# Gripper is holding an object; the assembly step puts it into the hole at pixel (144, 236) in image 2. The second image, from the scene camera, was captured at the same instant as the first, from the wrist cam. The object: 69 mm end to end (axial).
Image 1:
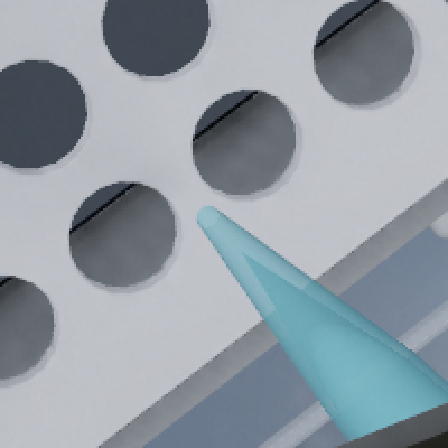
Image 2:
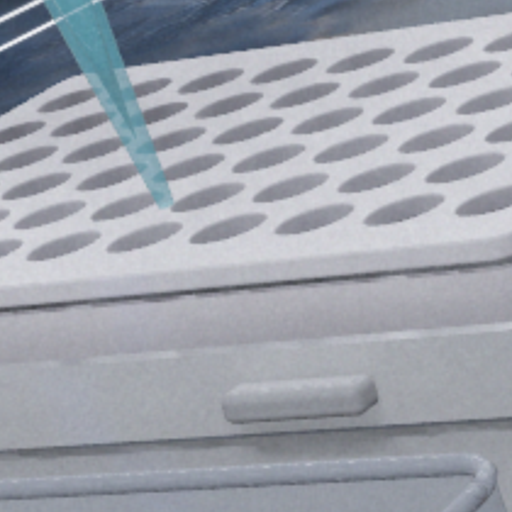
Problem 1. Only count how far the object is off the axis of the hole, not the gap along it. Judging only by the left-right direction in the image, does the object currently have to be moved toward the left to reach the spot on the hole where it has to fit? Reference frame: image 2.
Yes
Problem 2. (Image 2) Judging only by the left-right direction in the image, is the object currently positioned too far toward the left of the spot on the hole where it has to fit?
No
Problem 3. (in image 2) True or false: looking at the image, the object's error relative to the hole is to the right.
True
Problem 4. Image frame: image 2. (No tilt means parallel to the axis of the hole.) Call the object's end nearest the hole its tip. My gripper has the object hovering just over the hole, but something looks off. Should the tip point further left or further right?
Further left.
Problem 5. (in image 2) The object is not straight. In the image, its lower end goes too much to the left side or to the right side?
right
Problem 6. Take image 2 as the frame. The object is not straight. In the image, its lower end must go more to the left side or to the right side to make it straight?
left
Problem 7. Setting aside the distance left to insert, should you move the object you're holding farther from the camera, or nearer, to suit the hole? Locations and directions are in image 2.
Farther
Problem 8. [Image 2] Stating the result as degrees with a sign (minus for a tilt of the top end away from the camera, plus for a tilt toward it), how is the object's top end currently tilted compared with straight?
+8.9°
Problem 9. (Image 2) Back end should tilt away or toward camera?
away
